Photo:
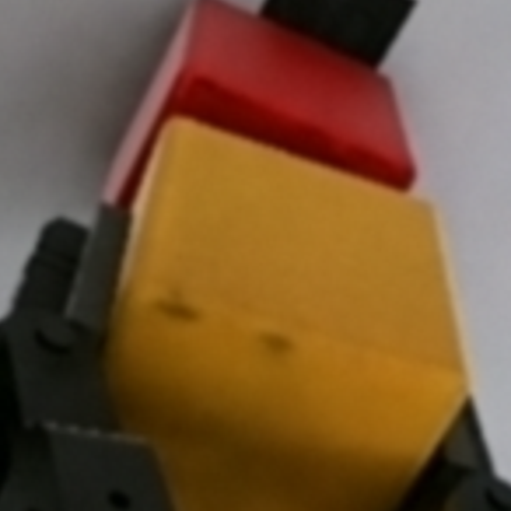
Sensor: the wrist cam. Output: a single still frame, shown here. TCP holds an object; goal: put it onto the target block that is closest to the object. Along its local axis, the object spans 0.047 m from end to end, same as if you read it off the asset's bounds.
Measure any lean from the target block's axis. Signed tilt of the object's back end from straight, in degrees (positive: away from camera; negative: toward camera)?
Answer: +4°
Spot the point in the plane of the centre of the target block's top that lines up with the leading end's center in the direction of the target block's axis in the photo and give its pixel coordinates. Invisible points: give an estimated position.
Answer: (258, 236)
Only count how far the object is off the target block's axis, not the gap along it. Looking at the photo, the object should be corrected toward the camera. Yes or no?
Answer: Yes
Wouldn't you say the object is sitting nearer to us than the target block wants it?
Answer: No
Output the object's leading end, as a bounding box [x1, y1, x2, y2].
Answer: [91, 109, 439, 397]
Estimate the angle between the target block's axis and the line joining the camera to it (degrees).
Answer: 30°
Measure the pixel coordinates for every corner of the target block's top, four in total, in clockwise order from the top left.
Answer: (182, 67), (422, 174), (302, 368), (79, 278)
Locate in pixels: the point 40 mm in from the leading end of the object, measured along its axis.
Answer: (248, 426)
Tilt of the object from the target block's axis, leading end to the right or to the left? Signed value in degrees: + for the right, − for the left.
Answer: 1
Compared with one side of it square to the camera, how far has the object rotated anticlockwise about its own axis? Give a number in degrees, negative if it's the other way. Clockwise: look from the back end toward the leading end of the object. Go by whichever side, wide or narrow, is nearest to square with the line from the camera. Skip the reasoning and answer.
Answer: -17
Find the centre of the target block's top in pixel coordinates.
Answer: (246, 230)
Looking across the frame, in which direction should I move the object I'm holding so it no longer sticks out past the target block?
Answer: To the left.
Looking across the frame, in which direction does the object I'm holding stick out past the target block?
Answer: To the right.
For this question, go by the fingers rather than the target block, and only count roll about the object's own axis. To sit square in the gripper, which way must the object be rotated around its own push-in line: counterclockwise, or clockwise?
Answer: It must be rotated clockwise, by 6 degrees.
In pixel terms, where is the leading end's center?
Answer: (257, 266)
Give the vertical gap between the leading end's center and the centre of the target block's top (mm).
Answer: 10.6 mm
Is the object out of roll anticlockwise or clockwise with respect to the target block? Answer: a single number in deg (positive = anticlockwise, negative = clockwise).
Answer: 5
